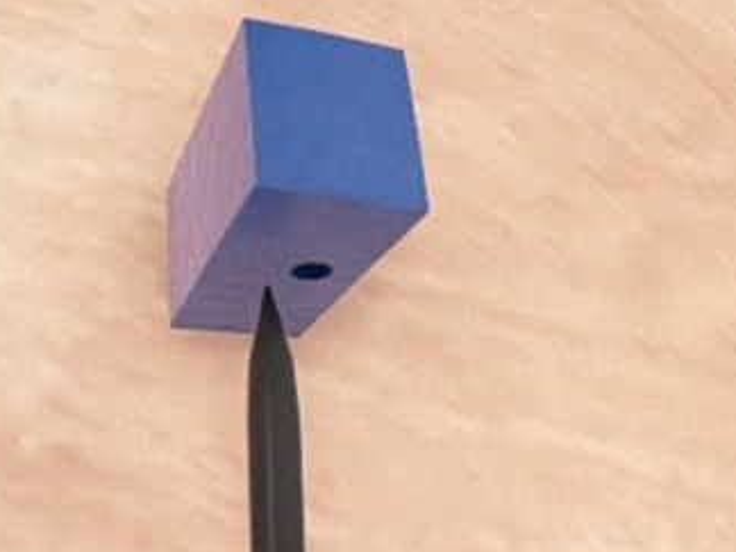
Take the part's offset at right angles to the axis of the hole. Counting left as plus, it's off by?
7.6 mm
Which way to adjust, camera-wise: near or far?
Far.
